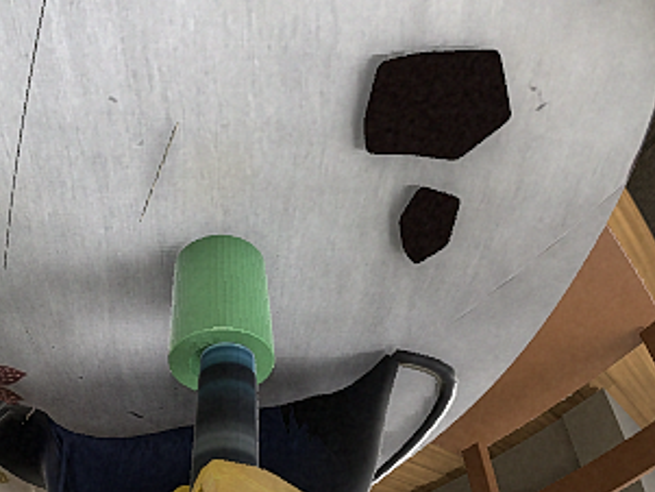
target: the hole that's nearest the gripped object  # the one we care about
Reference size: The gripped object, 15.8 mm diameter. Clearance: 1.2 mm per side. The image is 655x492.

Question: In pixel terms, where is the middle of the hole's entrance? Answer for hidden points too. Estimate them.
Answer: (221,364)
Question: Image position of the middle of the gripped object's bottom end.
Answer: (227,359)
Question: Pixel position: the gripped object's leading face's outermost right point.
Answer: (255,359)
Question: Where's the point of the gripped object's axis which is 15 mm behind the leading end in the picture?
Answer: (226,405)
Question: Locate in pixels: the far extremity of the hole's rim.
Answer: (221,383)
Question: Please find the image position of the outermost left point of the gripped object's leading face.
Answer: (200,359)
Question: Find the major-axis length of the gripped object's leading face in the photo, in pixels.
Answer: 55
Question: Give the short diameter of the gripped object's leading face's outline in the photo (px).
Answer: 33
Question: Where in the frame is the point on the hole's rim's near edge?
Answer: (220,343)
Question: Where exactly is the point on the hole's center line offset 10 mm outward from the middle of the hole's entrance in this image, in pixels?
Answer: (221,393)
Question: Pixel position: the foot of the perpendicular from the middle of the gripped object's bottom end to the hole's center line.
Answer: (221,370)
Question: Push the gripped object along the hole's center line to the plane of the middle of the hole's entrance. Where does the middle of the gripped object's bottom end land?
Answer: (227,353)
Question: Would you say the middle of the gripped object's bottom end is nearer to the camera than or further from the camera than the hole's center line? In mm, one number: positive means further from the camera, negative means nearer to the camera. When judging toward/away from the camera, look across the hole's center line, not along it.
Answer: -4.9
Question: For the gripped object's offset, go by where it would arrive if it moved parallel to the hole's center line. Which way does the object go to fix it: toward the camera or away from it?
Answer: Away from the camera, 4.9 mm.
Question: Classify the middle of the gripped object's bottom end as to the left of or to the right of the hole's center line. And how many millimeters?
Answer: 1.8 mm right
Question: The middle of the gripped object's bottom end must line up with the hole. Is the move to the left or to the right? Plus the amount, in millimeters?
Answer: 1.8 mm left
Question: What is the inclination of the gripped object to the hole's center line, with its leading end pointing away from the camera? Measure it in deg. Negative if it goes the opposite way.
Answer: -1
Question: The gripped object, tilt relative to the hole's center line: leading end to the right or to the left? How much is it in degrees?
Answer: 1° right
